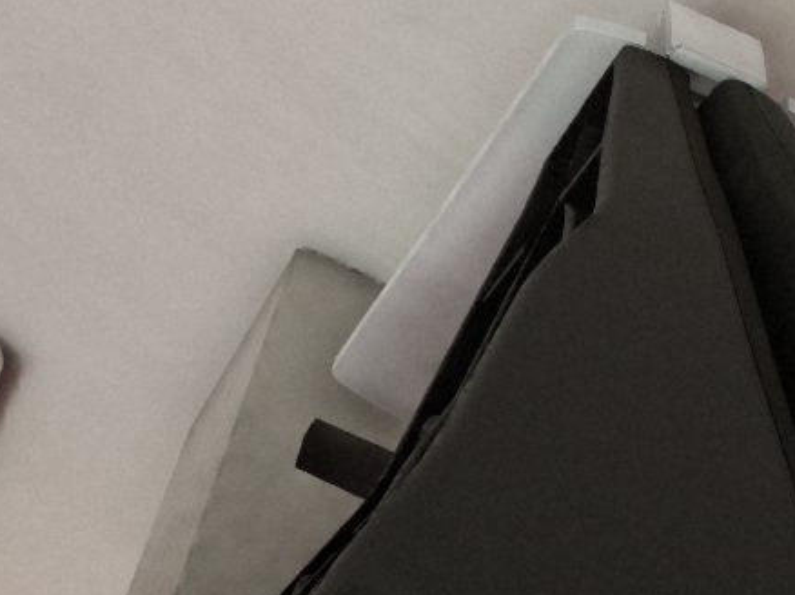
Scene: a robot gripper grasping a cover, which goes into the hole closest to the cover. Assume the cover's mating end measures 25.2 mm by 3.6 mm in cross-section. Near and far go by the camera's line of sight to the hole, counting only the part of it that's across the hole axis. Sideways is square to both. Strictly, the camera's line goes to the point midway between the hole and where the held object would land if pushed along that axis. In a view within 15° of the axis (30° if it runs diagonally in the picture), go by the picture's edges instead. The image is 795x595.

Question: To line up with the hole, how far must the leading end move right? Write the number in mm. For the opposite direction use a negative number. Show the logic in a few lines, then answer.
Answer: Leading end at (423, 419), hole at (412, 490)
Gap along the axis ≈ 13.5 mm
Pushed straight in, it lands at (378, 475)
Its miss has a component of 36.1 px left
Scale that way ≈ 8.4 px/mm
Offset = 36.1 / 8.4 = 4.3 mm
Final answer: 4.3
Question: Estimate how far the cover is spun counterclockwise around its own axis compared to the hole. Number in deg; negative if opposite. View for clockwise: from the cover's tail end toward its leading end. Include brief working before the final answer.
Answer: Across its leading end, its midline runs from (350, 390) to (495, 448)
Matched to the hole, that would run from (351, 388) to (495, 450)
So it's rolled about 2° counterclockwise
Final answer: 2
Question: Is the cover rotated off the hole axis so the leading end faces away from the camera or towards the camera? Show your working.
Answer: If it were straight, the cover would be seen about 40° from end-on
It's seen about 37° from end-on
Its tail end leans 40 - 37 = 3° towards the camera, so its leading end points away from the camera
Final answer: away
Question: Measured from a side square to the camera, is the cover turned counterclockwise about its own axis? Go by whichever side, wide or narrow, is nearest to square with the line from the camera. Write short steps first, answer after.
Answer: Across its leading end, its midline runs from (350, 390) to (495, 448)
Square to the camera, that would run from (362, 366) to (485, 473)
So it's rolled about 24° counterclockwise
Final answer: yes
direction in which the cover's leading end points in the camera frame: [-0.36, 0.61, 0.71]
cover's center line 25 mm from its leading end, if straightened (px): (523, 297)
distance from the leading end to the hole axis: 4.6 mm
